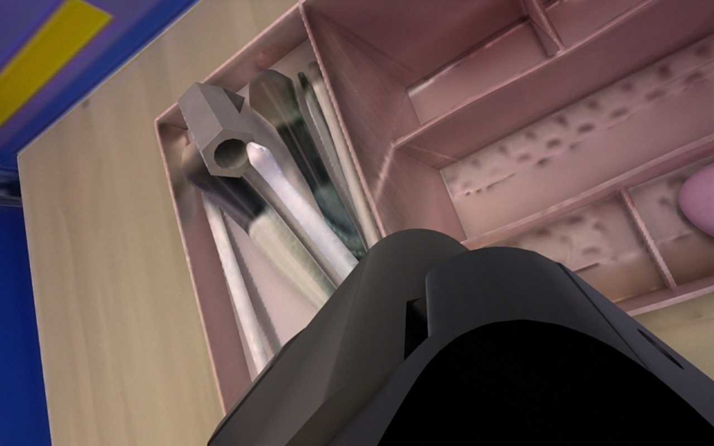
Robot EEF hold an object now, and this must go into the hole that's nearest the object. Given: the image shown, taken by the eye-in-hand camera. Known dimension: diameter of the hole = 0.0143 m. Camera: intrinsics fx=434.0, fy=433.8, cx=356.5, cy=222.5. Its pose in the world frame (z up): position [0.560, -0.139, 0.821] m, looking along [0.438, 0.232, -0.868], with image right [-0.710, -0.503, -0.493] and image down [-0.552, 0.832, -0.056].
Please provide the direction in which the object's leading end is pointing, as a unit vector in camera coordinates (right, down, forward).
[-0.57, -0.64, 0.52]
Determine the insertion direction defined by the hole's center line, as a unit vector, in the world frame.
[0.95, -0.11, -0.30]
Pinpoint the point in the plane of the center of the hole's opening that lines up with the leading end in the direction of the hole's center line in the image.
[248, 142]
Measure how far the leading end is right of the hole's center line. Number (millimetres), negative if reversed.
8.2
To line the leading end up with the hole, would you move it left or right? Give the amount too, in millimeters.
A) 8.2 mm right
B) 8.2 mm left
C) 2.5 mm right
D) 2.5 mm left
B
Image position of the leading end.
[250, 146]
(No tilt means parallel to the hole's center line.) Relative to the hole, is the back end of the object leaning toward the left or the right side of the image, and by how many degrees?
Toward the right side, 4 degrees
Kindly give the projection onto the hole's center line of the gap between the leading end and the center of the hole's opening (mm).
3.2 mm
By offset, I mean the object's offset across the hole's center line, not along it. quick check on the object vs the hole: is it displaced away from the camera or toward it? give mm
toward the camera, 1.1 mm
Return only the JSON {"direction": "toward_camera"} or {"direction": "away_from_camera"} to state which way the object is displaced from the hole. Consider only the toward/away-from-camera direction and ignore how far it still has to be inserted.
{"direction": "toward_camera"}
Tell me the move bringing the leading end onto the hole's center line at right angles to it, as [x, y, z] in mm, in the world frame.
[1.9, 7.3, 3.3]
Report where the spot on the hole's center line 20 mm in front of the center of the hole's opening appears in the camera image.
[246, 180]
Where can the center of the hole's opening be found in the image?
[231, 154]
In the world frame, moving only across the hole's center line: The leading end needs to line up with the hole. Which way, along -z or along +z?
+z
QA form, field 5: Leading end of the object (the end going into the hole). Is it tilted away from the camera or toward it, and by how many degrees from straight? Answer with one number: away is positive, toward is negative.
-9°
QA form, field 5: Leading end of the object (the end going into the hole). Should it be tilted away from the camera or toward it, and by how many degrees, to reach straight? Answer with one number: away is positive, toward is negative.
9°
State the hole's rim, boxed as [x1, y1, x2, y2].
[214, 138, 248, 169]
